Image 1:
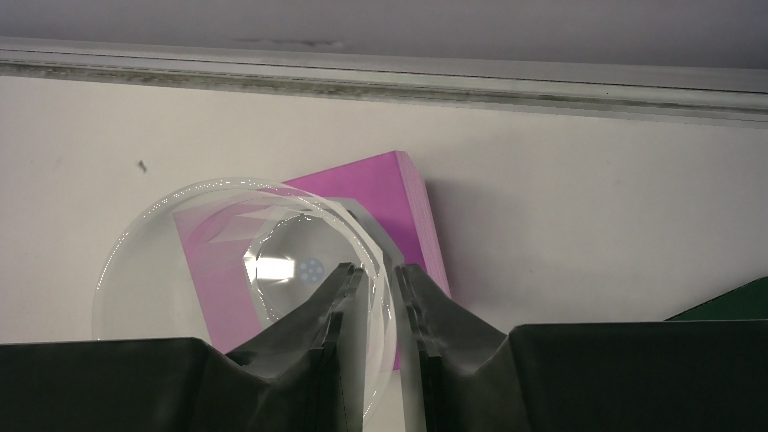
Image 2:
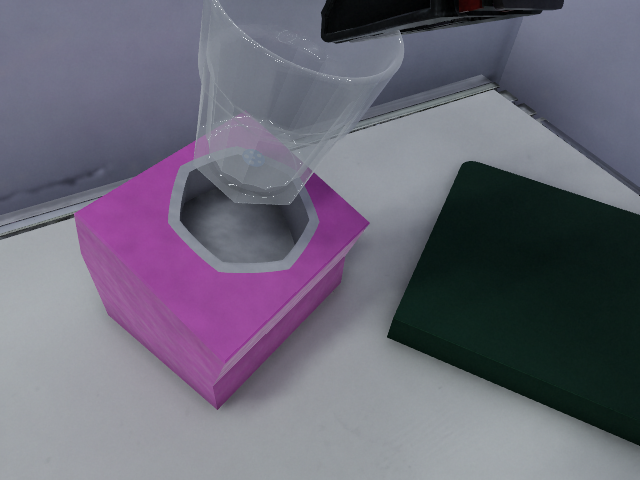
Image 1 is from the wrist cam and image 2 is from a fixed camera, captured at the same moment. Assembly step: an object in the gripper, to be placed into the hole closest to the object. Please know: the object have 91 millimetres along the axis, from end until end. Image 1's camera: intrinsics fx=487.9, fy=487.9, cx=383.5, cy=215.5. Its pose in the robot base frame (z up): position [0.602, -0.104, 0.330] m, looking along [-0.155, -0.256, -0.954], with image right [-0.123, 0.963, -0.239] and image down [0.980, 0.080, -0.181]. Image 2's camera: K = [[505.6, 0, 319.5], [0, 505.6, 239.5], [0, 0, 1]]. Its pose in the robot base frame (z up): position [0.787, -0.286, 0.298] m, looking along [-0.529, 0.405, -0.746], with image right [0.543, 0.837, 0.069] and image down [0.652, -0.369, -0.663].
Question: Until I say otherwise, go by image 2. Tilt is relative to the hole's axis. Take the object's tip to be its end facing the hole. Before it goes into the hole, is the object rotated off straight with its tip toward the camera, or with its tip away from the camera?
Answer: It's rotated with its tip toward the camera.
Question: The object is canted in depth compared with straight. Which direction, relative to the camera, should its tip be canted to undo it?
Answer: Away from the camera
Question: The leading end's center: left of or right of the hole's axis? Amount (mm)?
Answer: left, 4.5 mm
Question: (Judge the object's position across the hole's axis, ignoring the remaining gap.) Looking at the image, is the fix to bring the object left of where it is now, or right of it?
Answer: The fix is to bring it right.
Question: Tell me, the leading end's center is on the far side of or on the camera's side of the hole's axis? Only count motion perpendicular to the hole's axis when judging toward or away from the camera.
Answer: far side
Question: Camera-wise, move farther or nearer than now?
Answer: Nearer
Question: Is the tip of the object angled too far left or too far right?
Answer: Too far left
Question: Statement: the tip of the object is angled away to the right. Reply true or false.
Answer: false
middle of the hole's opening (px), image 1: (321, 277)
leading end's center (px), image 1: (311, 270)
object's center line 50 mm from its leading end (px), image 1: (281, 297)
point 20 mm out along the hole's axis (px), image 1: (309, 287)
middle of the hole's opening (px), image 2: (245, 207)
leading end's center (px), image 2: (252, 159)
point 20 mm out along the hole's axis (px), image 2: (252, 187)
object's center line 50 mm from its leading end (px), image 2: (281, 87)
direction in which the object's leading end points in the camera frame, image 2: [-0.36, 0.55, 0.76]
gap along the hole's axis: 29.8 mm
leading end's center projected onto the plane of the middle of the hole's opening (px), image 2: (242, 190)
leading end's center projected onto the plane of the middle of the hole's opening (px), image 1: (329, 257)
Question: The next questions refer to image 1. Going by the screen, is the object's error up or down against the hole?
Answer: The error is up on the screen.
